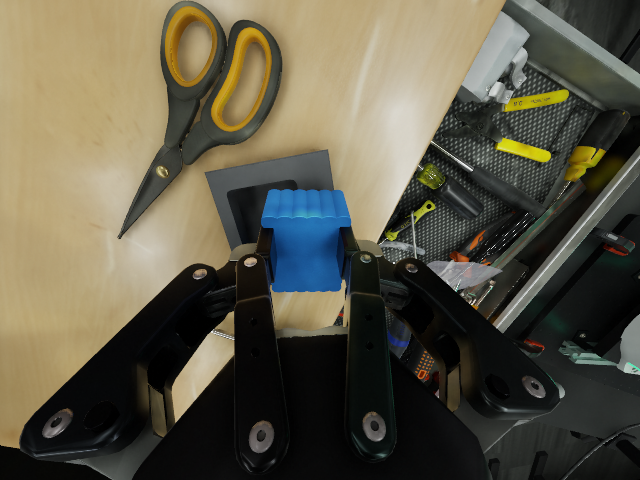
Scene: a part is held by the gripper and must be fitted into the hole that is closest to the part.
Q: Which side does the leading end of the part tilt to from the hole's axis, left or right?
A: Left
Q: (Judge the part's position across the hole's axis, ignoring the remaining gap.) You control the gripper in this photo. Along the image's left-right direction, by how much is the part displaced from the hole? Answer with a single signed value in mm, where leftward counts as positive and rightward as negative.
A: -23.2 mm
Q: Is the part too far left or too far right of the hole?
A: right
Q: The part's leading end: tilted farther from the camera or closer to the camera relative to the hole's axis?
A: Closer
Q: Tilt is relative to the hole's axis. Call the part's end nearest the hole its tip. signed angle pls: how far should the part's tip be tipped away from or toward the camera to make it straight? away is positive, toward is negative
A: +20°
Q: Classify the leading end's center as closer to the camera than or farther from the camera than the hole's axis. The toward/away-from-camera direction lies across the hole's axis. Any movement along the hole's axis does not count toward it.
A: Closer
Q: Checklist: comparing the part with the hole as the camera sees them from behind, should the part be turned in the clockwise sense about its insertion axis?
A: No
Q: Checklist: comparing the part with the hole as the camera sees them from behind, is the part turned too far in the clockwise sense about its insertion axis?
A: Yes
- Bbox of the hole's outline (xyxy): [225, 177, 313, 274]
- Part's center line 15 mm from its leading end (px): (307, 245)
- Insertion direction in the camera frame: [-0.05, -0.35, 0.94]
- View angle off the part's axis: 39°
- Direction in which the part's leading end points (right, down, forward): [-0.07, -0.66, 0.75]
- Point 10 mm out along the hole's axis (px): (270, 234)
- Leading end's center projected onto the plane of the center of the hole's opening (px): (306, 224)
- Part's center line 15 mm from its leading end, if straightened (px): (306, 237)
